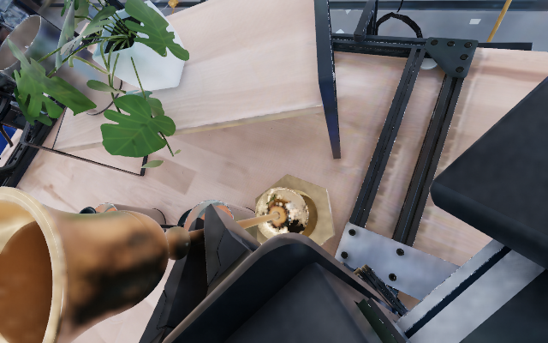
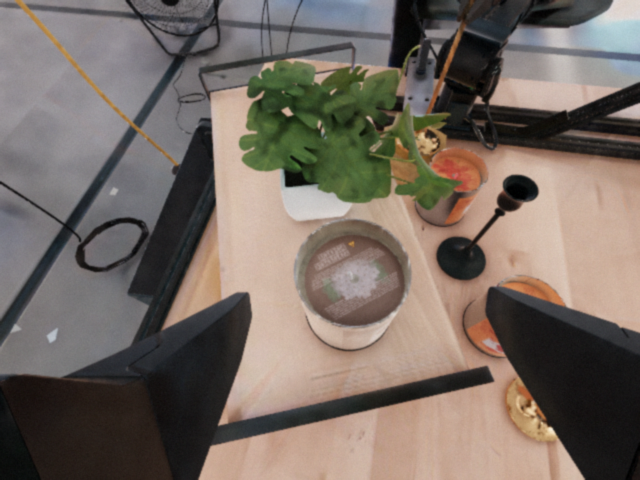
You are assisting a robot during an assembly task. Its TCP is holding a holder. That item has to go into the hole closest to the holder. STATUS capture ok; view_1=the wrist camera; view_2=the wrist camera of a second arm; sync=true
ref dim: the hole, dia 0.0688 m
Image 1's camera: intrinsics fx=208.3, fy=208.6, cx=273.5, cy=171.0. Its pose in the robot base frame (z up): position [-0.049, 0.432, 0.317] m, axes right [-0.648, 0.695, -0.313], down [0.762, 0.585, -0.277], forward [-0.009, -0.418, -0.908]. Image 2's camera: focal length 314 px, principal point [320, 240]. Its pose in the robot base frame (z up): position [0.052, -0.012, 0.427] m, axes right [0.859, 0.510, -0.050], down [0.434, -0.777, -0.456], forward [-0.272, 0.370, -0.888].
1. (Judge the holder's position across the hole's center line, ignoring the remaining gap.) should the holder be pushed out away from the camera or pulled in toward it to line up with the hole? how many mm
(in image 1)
pulled in toward the camera, 8.5 mm
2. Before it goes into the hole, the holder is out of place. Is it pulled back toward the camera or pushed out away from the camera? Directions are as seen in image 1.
Pushed out
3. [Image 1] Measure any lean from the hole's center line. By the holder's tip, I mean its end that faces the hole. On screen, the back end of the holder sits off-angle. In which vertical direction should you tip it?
Up
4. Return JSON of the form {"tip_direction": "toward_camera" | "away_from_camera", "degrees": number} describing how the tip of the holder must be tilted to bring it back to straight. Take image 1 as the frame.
{"tip_direction": "toward_camera", "degrees": 8}
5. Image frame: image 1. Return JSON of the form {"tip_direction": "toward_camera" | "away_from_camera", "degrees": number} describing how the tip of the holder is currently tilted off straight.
{"tip_direction": "away_from_camera", "degrees": 8}
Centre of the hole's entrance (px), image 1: [291, 215]
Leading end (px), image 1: [281, 214]
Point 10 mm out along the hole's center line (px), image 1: [289, 214]
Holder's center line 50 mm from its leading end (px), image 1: [272, 216]
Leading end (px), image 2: [417, 141]
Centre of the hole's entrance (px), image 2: [413, 143]
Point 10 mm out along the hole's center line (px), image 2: [414, 139]
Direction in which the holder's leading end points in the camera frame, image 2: [-0.07, 0.56, 0.83]
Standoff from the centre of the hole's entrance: 14.7 mm
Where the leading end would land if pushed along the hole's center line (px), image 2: [415, 148]
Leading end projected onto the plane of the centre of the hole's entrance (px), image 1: [284, 215]
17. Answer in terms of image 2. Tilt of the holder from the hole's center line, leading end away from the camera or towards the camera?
Towards
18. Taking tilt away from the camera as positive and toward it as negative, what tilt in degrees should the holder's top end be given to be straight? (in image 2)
-9°
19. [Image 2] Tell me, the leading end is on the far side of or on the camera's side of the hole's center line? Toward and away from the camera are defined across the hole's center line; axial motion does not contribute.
Camera's side
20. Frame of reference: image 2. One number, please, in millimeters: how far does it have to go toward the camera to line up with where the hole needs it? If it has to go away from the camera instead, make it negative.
-7.7 mm
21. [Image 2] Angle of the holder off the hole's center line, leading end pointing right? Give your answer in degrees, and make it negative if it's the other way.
-4
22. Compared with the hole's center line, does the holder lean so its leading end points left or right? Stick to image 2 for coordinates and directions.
Left
